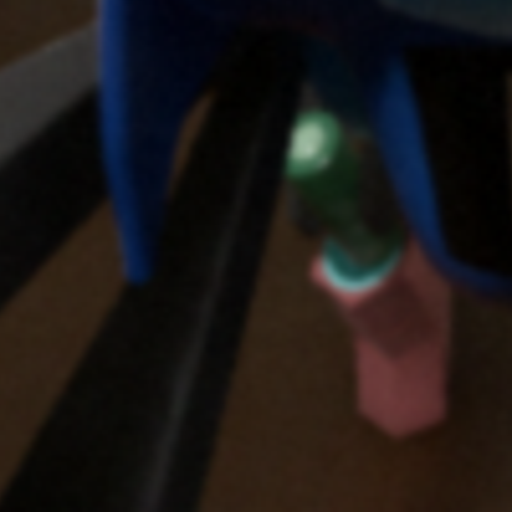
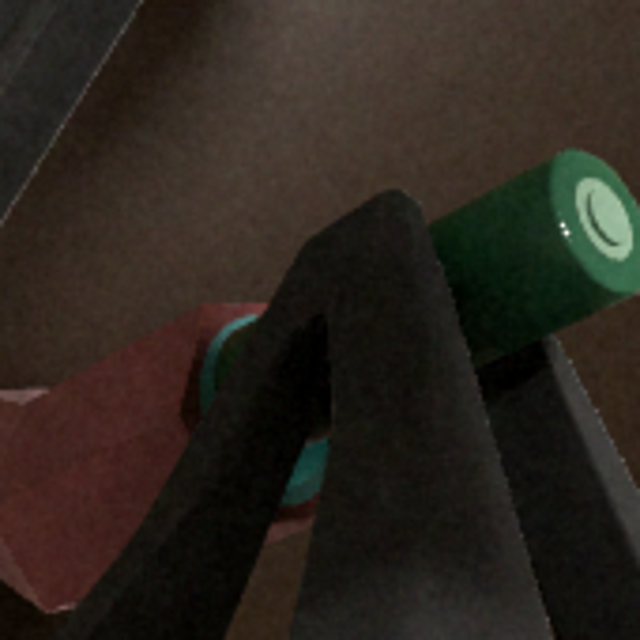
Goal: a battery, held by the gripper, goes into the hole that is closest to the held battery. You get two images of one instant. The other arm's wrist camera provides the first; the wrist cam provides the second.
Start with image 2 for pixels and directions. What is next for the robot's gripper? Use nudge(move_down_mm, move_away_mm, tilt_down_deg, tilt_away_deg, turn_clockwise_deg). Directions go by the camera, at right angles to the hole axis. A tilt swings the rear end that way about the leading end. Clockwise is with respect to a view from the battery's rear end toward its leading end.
nudge(2.0, 2.8, 0, -1, 0)
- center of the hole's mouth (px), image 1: (363, 244)
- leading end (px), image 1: (374, 238)
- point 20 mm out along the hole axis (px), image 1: (338, 207)
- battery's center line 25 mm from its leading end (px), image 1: (342, 192)
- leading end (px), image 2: (260, 391)
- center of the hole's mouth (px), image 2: (272, 407)
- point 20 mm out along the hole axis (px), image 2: (395, 348)
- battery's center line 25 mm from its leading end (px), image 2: (420, 311)
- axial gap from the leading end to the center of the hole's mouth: 2.1 mm
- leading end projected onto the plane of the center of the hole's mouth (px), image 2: (248, 397)
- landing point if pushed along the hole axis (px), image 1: (376, 241)
